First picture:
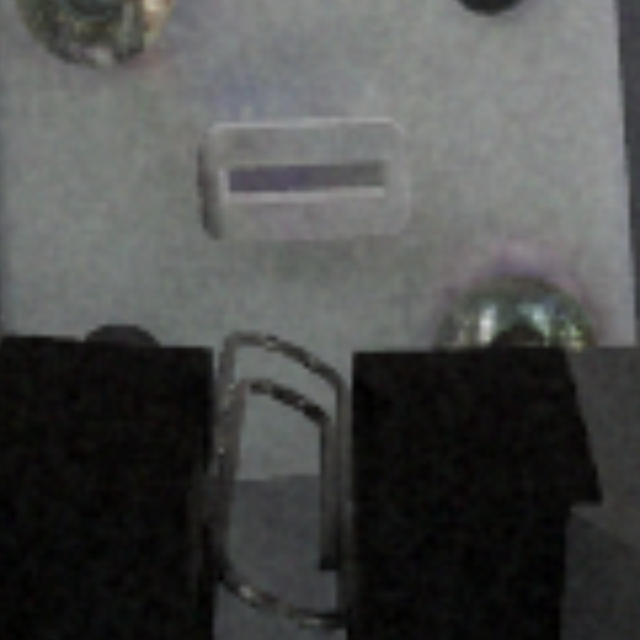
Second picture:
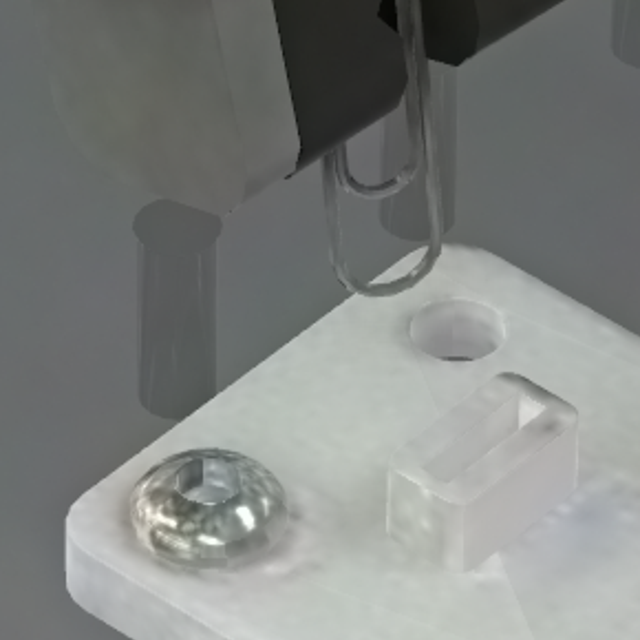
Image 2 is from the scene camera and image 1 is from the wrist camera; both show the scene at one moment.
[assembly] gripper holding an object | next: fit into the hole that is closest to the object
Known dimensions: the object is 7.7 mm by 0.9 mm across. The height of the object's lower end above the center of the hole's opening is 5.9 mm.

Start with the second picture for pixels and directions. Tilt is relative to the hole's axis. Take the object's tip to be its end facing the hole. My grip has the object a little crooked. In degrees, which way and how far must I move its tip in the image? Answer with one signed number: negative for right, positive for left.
5°

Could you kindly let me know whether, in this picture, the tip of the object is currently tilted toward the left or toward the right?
The tip is tilted toward the right.

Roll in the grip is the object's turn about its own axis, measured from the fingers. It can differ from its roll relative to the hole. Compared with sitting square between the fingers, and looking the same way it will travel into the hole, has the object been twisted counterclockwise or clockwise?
clockwise

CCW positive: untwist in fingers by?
+25°

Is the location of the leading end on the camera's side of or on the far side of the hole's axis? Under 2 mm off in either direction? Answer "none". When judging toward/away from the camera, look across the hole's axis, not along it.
Far side

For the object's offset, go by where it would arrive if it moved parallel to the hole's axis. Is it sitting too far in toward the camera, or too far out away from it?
Too far out away from it

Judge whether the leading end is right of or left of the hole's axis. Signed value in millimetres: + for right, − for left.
-6.1

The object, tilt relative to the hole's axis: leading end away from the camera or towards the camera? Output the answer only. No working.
Towards

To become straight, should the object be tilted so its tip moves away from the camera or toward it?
It should be tilted so its tip moves away from the camera.

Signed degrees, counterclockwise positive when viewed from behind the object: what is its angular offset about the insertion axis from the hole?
-30

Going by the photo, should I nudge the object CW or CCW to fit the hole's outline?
Nudge it 30° CCW.
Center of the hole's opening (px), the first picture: x=303, y=183
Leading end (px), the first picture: x=289, y=347
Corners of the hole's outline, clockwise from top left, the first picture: x=221, y=168, x=384, y=160, x=386, y=197, x=223, y=205
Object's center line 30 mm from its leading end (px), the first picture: x=272, y=564
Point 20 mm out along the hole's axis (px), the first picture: x=297, y=225
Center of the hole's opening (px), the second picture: x=483, y=436
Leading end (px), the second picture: x=391, y=294
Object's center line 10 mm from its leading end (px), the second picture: x=379, y=166
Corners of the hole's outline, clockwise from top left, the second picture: x=420, y=466, x=519, y=390, x=546, y=406, x=447, y=482
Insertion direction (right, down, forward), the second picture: [0.00, 0.74, 0.67]
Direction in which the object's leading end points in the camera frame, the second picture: [0.09, 0.79, 0.60]
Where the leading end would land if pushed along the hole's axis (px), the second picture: x=390, y=364
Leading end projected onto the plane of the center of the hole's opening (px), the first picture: x=291, y=329
